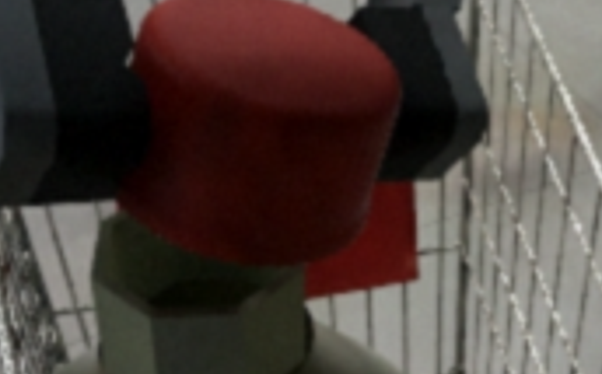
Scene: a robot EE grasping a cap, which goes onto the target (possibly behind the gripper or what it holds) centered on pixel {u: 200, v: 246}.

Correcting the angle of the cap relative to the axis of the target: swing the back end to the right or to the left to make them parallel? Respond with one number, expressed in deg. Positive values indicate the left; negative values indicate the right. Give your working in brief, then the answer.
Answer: Leading end at (239, 184)
10 mm back along its center line: (259, 114)
If it were straight, that would be at (235, 114)
The difference has a component of 23.8 px to the right
At about 9.07 px/mm, that's 23.8 / 9.07 = 2.6 mm
Its back end leans asin(2.6 / 10) = 15° that way, so its leading end points to the left
So: +15
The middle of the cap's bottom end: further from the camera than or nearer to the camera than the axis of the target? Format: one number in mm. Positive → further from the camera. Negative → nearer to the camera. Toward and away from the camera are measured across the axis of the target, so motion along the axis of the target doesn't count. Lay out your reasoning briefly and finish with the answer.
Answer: Leading end at (239, 184), target at (200, 246)
Gap along the axis ≈ 5.6 mm
Pushed straight on, it lands at (241, 221)
Its miss has a component of 21.9 px further from the camera
Scale that way ≈ 5.35 px/mm
Offset = 21.9 / 5.35 = 4.1 mm
So: +4.1
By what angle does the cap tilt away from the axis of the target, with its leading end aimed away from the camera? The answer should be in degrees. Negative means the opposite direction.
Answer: -2
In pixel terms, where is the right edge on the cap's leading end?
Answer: (365, 203)
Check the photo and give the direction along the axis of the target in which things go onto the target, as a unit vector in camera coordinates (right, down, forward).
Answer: [-0.12, 0.79, 0.60]
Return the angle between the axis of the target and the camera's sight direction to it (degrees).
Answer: 50 deg
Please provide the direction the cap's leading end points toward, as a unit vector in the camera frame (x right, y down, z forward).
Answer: [-0.36, 0.80, 0.48]
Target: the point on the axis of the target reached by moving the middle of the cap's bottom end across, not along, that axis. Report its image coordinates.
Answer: (197, 208)
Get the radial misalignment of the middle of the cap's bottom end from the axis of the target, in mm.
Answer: 6.4 mm
